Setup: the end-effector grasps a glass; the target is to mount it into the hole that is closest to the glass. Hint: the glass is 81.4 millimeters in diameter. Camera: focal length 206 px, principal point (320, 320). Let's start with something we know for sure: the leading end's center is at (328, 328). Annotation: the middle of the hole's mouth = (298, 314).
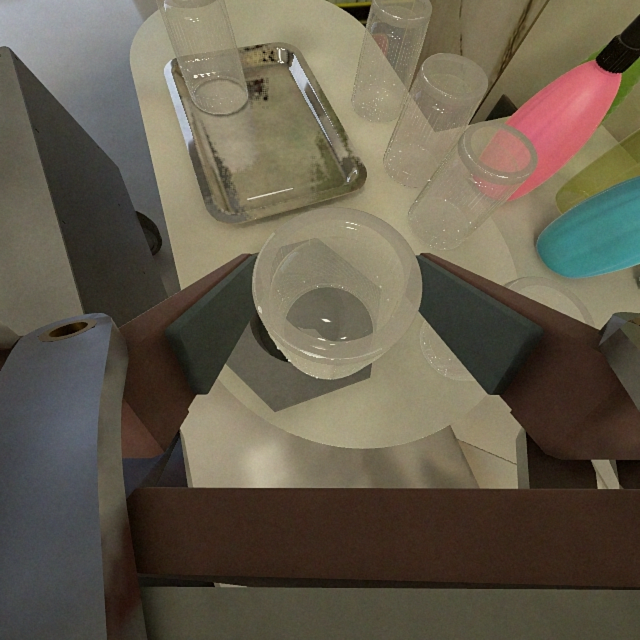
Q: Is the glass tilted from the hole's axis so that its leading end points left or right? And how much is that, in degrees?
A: 3 degrees right
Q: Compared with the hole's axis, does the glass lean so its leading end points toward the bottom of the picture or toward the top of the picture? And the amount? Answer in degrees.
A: 1 degree down
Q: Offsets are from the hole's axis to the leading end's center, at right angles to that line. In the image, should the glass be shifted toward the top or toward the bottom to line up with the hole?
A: Toward the top
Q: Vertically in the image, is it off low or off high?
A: Low
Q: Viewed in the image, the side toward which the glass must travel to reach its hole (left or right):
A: Left
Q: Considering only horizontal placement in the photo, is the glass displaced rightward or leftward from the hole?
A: It's displaced rightward.
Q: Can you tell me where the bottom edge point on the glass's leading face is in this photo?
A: (328, 379)
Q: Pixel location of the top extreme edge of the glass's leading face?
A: (327, 283)
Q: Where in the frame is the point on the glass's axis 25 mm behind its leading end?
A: (329, 320)
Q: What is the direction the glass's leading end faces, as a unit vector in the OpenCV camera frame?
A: [0.00, 0.27, 0.96]
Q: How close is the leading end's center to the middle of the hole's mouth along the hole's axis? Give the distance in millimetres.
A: Can't tell exactly at this size: roughly 0 to 14 mm. A closer look would settle it.
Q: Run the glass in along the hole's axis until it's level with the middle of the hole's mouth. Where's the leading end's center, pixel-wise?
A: (327, 329)
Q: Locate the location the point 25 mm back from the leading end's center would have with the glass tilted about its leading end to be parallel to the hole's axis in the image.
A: (331, 320)
